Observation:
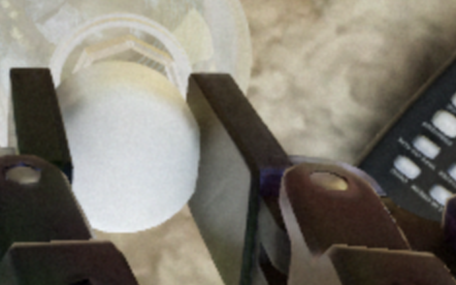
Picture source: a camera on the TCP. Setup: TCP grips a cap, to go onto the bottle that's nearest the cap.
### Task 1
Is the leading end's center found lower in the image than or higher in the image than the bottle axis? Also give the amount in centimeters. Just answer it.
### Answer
lower, 0.46 cm
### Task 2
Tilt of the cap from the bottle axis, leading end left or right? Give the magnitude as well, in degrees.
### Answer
left, 5°
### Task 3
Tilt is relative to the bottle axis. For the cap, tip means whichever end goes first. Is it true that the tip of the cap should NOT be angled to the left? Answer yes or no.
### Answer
yes
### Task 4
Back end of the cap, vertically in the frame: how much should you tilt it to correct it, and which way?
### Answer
10°, up
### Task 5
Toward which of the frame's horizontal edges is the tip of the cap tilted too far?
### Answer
Toward the top edge
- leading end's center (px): [114, 134]
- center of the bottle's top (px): [127, 101]
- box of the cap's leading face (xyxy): [36, 60, 192, 206]
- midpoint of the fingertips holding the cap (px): [113, 122]
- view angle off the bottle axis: 13°
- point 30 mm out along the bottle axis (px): [147, 144]
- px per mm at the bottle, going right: 5.7
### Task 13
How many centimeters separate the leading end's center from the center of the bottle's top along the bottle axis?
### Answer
Can't tell exactly from nearly end-on: probably 0.10 to 2.00 cm. A side view would settle it.
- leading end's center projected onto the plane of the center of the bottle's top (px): [111, 126]
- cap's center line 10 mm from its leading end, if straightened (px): [119, 149]
